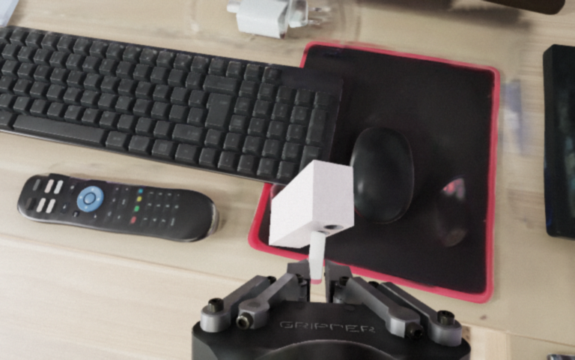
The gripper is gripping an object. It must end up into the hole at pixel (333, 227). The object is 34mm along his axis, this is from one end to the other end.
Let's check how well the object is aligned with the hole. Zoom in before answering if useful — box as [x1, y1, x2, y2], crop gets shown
[270, 200, 370, 300]
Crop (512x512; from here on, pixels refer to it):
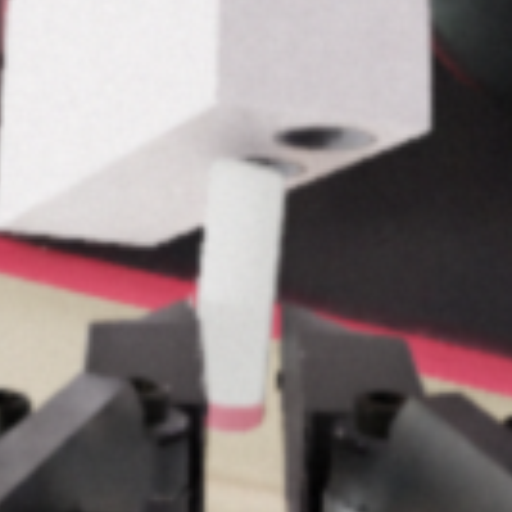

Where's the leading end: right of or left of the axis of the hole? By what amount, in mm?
Left, 10 mm

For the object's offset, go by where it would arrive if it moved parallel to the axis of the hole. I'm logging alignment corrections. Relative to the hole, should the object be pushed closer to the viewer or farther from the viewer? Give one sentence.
It should be pushed closer to the viewer.

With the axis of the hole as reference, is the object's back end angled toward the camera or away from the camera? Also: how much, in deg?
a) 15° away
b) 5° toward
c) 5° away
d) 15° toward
a

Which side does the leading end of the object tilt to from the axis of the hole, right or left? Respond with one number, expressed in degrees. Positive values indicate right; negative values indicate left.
5

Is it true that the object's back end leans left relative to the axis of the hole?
Yes
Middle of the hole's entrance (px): (324, 138)
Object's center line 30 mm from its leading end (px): (225, 395)
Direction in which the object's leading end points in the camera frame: [0.11, -0.99, 0.10]
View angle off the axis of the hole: 77°
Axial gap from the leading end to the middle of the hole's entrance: 2 mm
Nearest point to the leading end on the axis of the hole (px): (324, 153)
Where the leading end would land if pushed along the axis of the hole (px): (249, 148)
